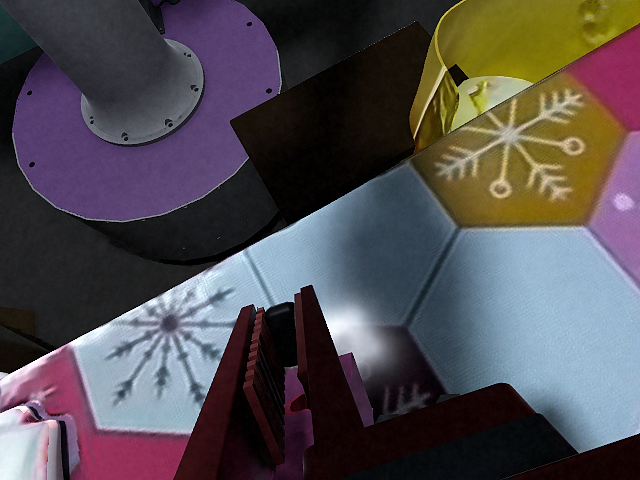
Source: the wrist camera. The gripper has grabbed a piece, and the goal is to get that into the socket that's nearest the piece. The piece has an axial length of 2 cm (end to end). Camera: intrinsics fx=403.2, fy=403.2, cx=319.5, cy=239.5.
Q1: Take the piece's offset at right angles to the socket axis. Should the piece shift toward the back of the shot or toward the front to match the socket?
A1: Toward the back

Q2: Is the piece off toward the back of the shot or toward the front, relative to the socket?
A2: Toward the front

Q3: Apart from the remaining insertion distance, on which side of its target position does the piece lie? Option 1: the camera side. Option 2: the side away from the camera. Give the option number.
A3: 1

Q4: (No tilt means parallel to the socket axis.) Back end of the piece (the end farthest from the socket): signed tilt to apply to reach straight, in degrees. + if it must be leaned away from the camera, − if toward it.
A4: 7°

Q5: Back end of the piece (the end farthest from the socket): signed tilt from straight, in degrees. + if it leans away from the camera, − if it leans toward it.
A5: -7°
